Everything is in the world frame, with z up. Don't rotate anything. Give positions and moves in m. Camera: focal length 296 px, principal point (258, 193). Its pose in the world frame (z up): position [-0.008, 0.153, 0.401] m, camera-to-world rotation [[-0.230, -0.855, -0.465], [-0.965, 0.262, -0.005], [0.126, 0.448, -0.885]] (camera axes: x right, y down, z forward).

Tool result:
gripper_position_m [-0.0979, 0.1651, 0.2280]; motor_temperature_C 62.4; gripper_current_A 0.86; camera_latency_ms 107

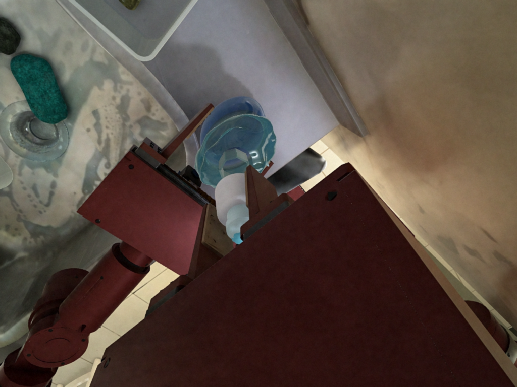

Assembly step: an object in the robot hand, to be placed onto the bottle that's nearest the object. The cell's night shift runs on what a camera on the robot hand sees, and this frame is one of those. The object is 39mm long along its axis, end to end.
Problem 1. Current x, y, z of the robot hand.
[-0.0979, 0.1651, 0.2280]

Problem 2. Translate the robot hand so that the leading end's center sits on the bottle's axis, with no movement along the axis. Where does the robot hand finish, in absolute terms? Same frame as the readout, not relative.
[-0.0983, 0.1647, 0.2280]

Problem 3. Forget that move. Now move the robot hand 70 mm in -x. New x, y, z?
[-0.1679, 0.1651, 0.2280]

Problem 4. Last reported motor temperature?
62.4 C
